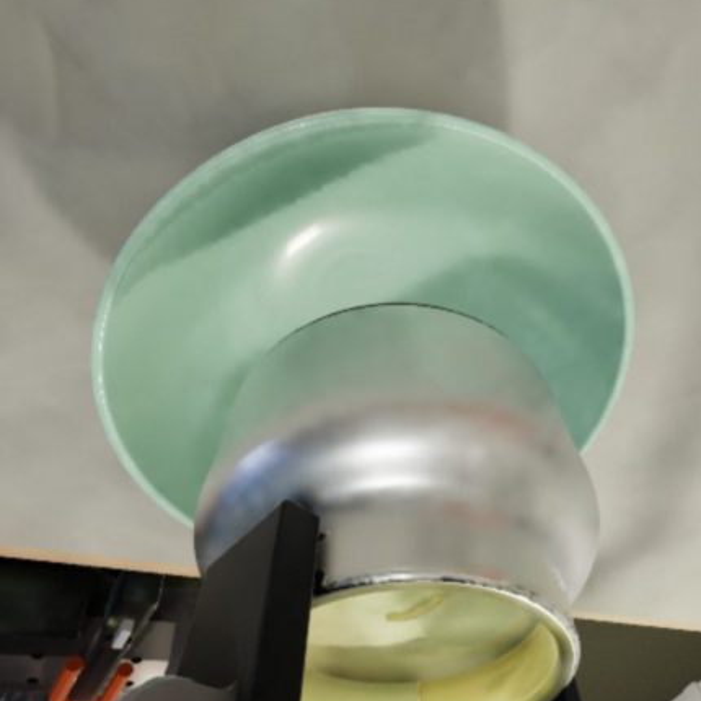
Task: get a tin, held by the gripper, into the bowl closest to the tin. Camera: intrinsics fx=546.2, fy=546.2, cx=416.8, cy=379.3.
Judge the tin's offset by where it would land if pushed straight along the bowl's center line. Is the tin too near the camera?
Yes

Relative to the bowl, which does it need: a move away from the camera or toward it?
away

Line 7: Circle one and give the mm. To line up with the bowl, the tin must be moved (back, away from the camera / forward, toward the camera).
Back, away from the camera, 2 mm

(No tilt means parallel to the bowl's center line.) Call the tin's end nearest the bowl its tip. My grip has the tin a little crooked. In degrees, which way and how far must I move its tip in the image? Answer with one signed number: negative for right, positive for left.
8.1°

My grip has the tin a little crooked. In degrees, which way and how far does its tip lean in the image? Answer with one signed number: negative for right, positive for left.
-8.1°
